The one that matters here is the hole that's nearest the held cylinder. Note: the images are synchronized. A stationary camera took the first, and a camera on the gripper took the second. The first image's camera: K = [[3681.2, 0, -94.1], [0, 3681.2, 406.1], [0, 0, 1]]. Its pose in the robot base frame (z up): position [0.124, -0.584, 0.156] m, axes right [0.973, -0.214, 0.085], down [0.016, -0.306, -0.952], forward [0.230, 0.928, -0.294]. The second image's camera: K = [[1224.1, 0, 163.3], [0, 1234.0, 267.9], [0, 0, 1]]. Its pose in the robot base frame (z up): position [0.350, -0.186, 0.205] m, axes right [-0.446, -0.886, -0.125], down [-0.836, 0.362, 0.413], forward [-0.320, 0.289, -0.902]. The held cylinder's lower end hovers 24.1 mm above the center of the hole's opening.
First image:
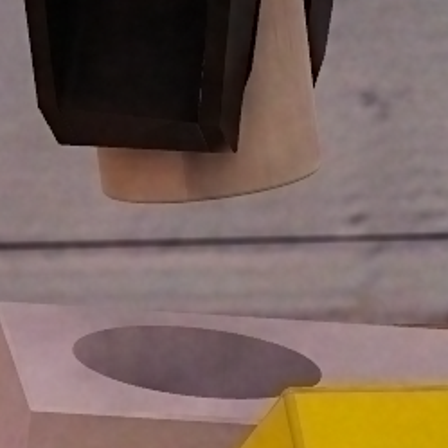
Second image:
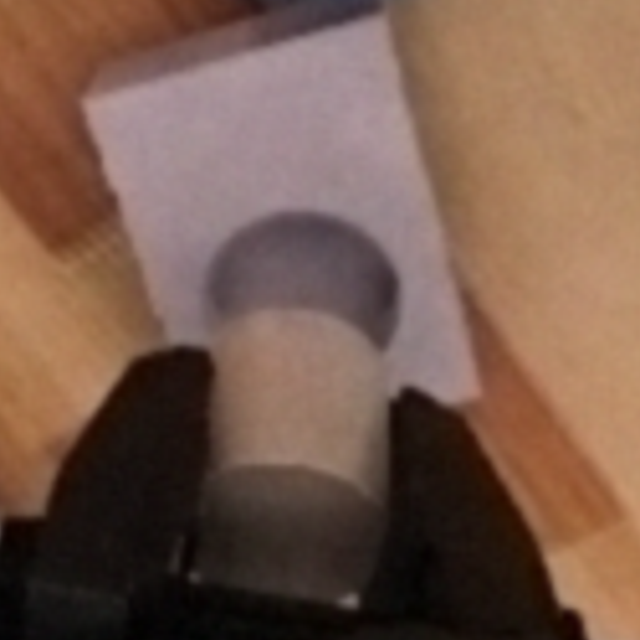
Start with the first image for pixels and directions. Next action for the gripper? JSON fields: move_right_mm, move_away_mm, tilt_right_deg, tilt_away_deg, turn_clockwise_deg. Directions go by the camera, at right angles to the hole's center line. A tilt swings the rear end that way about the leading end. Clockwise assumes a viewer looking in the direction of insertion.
{"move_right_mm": 0.7, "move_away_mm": -0.8, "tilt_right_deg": 13, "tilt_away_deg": -2, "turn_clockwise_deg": 0}
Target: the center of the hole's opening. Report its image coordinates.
(196, 361)
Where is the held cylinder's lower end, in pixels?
(211, 179)
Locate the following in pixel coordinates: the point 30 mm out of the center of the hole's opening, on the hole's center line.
(222, 136)
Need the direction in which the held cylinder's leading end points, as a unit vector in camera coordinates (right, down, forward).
[0.14, 0.96, 0.24]
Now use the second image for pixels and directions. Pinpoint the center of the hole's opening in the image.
(300, 303)
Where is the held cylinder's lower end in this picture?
(291, 382)
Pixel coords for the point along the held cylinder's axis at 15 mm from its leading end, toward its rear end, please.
(286, 457)
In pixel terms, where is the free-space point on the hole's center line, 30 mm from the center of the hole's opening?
(294, 398)
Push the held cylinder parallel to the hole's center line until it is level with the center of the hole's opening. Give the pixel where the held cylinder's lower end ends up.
(295, 308)
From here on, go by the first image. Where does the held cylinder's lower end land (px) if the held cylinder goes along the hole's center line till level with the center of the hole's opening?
(191, 358)
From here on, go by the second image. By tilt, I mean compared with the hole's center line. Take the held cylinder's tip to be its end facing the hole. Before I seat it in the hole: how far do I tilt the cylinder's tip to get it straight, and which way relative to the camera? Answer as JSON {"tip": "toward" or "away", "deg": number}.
{"tip": "away", "deg": 13.2}
